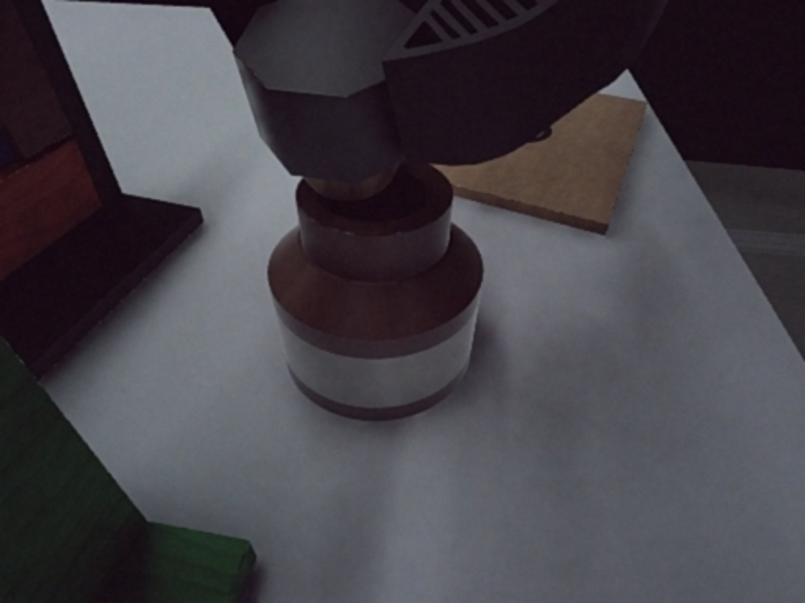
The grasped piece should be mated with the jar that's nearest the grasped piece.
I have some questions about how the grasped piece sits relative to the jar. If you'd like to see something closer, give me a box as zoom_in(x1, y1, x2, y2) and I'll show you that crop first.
zoom_in(230, 0, 570, 340)
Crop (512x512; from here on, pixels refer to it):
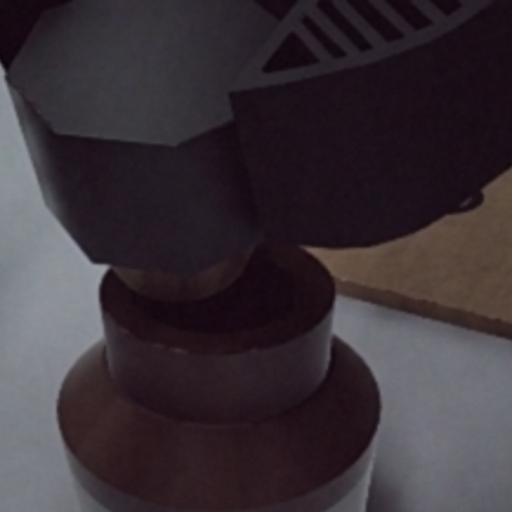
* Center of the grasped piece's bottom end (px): [181, 252]
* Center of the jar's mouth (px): [218, 283]
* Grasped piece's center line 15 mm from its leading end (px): [169, 162]
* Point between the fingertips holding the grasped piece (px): [124, 142]
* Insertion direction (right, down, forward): [-0.02, 0.73, 0.69]
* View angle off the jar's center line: 59°
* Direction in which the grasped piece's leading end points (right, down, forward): [0.01, 0.52, 0.85]
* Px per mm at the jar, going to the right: 7.0
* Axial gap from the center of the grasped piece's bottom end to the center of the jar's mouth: 4.1 mm
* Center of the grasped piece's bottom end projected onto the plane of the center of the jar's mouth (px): [183, 277]
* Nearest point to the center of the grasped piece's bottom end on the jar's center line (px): [217, 257]
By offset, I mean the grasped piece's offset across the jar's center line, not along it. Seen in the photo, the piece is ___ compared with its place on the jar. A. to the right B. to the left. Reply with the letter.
B
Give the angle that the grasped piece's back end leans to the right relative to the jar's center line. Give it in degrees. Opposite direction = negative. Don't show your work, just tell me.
-3
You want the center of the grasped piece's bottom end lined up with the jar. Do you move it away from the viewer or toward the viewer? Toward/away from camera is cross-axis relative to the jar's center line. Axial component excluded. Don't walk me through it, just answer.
Toward
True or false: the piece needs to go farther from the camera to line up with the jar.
False
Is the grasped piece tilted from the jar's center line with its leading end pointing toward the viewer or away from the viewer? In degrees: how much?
Away, 15°
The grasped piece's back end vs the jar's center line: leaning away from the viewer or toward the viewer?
Toward
